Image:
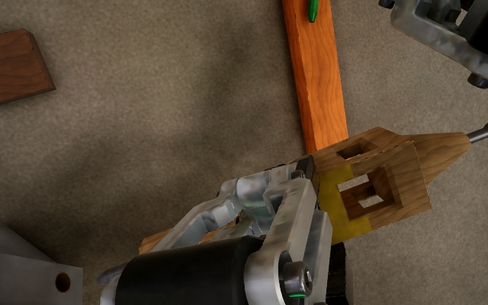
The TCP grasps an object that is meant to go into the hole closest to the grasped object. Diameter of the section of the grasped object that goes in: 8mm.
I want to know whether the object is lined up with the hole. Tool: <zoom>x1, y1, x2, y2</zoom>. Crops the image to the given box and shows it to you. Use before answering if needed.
<zoom>10, 195, 120, 305</zoom>
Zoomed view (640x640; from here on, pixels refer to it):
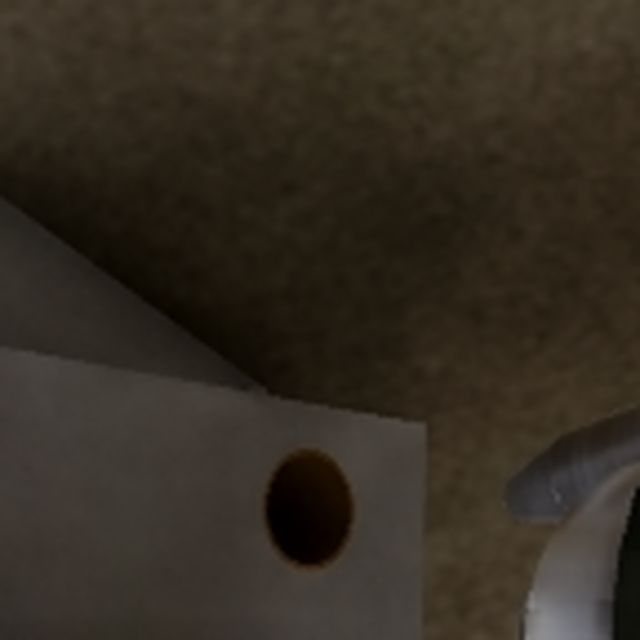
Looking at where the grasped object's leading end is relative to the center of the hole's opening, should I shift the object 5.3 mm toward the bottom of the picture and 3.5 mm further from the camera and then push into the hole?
Not yet. That move goes the wrong way. Swing the object's tail end 3.1° nearer to the camera, pivoting on its leading end. Move the object 5.3 mm toward the top of the picture and 3.5 mm further from the camera. Then push it straight in.
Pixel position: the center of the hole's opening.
[309, 509]
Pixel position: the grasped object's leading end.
[516, 498]
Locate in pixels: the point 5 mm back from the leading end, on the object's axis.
[566, 479]
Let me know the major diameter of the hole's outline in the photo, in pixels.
111 px
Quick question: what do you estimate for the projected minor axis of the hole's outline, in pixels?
83 px
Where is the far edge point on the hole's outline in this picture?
[348, 496]
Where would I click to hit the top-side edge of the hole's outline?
[298, 455]
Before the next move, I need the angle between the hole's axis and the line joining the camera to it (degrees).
48.3°
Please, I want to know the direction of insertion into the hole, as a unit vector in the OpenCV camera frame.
[-0.92, 0.36, 0.14]
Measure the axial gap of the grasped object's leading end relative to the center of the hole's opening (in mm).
23.9 mm
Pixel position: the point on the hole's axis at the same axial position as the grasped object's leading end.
[528, 431]
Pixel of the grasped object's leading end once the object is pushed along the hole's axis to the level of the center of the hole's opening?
[293, 577]
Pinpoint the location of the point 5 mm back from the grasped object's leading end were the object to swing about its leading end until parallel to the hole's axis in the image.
[564, 481]
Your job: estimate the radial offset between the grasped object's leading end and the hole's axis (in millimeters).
6.4 mm
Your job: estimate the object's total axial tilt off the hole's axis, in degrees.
3.4°
